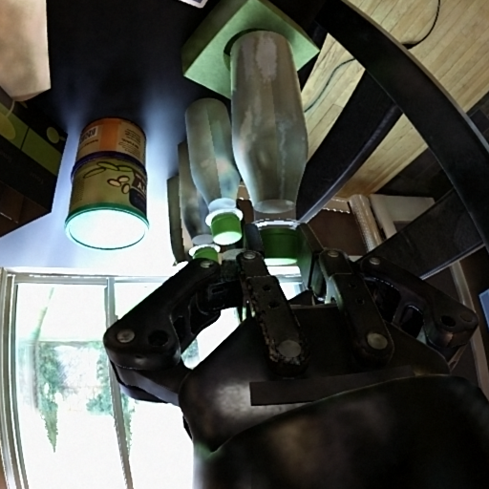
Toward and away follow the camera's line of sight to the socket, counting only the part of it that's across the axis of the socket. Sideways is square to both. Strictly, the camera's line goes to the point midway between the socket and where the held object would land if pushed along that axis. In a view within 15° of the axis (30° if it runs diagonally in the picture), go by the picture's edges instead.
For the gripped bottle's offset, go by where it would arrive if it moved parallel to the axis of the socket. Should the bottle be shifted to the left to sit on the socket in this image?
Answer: Yes
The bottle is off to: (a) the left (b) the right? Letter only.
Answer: b
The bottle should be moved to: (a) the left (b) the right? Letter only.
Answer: a
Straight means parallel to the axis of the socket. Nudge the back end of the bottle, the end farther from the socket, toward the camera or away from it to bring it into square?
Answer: Toward the camera
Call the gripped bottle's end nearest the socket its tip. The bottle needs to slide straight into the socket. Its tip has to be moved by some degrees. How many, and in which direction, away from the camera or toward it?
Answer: 8 degrees, away from the camera.
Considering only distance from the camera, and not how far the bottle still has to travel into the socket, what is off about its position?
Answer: It is too close to the camera
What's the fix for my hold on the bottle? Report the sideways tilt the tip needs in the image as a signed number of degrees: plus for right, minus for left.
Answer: -13°
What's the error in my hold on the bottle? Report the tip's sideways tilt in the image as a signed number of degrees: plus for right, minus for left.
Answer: 13°
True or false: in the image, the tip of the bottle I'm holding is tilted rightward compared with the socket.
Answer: True
